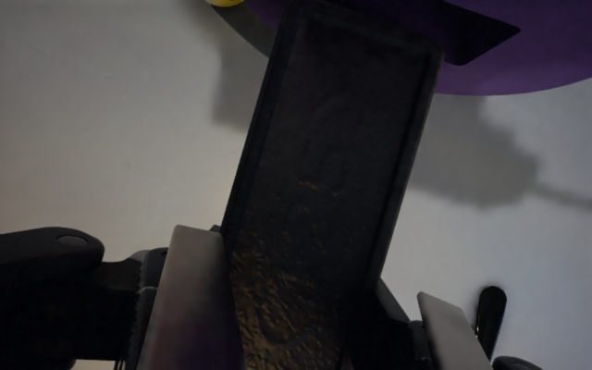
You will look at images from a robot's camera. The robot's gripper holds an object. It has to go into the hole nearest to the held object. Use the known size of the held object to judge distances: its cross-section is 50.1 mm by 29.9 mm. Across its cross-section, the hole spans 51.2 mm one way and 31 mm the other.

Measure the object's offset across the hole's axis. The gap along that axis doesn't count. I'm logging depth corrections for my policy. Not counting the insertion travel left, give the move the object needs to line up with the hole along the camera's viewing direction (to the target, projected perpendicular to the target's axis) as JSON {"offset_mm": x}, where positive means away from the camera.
{"offset_mm": -12.7}
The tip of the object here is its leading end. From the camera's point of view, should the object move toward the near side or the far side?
Toward the near side.
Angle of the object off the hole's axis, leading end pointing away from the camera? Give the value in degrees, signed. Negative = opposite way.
0
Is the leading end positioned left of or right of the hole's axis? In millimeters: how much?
13.4 mm left
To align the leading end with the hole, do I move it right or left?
right
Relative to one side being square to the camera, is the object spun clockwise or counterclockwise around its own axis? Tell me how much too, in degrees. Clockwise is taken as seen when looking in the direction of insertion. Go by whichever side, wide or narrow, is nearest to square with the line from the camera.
8° clockwise
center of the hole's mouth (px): (407, 23)
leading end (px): (359, 34)
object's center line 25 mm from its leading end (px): (338, 106)
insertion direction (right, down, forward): [0.29, -0.96, 0.00]
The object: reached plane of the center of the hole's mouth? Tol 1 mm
yes
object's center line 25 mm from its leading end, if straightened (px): (337, 106)
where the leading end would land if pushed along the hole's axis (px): (359, 31)
